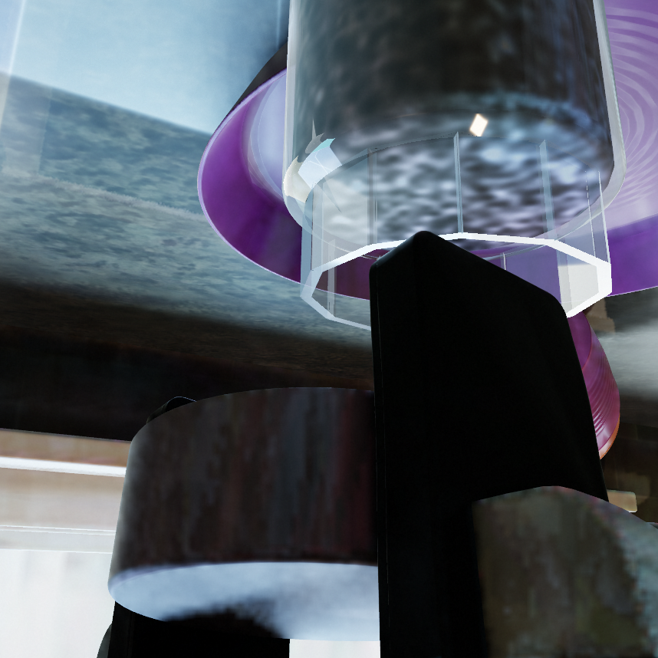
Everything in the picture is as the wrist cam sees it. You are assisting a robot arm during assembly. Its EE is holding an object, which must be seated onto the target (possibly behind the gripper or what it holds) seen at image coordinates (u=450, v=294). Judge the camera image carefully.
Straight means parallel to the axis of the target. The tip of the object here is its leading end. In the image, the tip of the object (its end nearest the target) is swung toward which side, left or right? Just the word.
left
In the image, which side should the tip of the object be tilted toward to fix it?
Right
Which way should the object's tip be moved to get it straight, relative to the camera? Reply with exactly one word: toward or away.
toward
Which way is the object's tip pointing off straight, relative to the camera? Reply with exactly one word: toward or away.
away
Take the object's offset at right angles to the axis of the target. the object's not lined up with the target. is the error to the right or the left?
to the left
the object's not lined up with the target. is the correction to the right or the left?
to the right
